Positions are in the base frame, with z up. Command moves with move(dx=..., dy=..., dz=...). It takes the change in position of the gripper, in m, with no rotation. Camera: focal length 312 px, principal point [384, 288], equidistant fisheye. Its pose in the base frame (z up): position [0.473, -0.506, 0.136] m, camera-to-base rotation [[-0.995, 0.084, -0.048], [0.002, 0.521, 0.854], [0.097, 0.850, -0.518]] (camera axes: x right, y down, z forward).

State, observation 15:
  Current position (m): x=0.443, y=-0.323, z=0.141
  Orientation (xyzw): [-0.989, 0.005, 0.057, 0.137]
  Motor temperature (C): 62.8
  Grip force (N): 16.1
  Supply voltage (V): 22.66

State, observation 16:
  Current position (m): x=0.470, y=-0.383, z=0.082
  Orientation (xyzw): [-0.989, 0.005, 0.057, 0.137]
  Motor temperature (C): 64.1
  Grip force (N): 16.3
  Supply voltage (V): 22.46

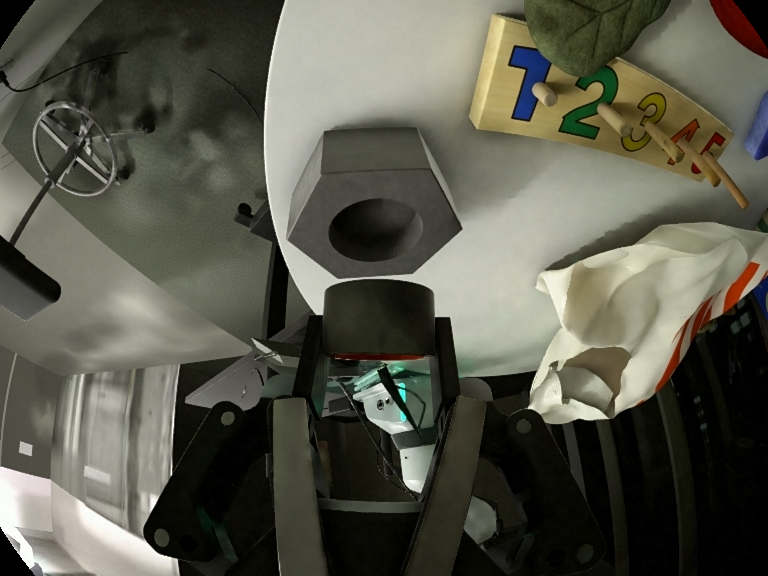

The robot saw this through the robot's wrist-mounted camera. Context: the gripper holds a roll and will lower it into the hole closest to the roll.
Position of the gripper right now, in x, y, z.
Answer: x=0.470, y=-0.383, z=0.082

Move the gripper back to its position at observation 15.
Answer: move(dx=-0.027, dy=0.060, dz=0.059)

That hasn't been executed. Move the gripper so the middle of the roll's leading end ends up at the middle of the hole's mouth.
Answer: move(dx=-0.001, dy=0.002, dz=-0.036)

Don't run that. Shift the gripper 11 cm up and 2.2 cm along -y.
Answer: move(dx=0.000, dy=-0.022, dz=0.110)
